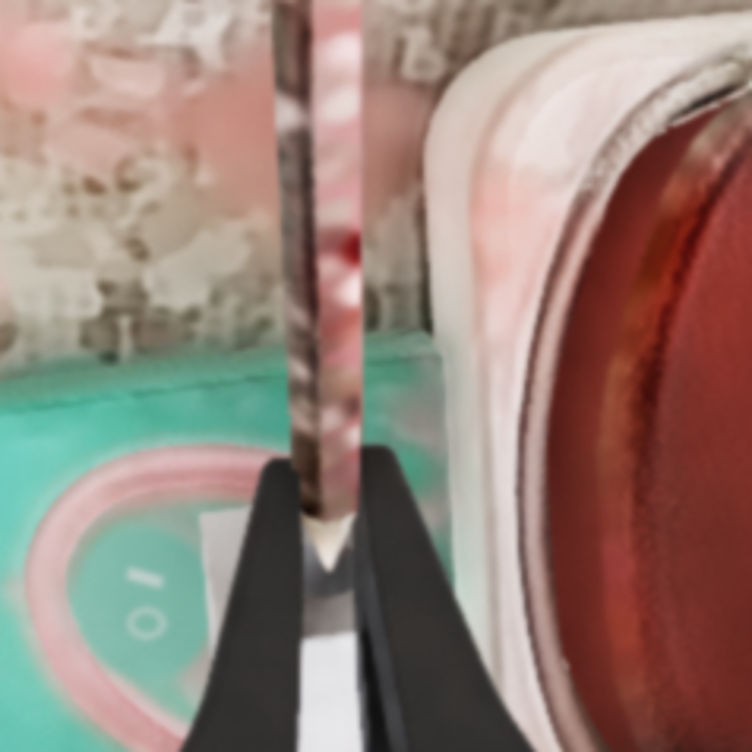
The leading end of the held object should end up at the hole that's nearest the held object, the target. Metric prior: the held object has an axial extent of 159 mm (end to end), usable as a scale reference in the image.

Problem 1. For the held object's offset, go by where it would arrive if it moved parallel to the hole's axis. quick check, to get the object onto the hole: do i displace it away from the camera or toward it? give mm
away from the camera, 6.3 mm
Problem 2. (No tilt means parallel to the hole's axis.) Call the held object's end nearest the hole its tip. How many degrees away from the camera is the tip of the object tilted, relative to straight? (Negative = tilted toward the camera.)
2°
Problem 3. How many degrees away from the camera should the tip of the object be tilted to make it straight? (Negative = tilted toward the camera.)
-2°
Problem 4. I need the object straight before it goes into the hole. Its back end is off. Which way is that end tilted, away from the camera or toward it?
Toward the camera.
